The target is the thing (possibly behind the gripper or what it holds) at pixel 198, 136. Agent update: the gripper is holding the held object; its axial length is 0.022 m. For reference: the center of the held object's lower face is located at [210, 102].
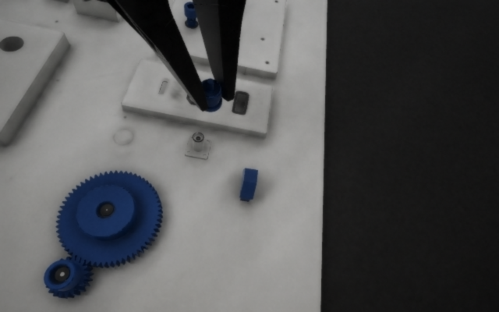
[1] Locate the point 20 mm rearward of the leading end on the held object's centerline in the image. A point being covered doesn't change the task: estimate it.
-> [210, 83]
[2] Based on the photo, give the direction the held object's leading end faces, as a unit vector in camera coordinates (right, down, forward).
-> [-0.12, 0.36, 0.92]
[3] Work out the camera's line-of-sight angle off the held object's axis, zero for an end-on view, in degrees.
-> 32°
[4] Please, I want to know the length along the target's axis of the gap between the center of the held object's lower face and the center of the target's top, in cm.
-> 4.05 cm
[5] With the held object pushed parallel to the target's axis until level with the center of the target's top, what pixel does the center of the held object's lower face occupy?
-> [208, 136]
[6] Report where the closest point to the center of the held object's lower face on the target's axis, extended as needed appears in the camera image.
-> [197, 102]
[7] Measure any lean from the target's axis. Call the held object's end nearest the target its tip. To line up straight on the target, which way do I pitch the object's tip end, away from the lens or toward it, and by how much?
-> Toward the lens, 6°
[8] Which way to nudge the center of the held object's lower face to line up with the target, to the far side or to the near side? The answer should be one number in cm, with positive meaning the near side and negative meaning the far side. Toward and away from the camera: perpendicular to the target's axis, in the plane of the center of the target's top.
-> 0.07
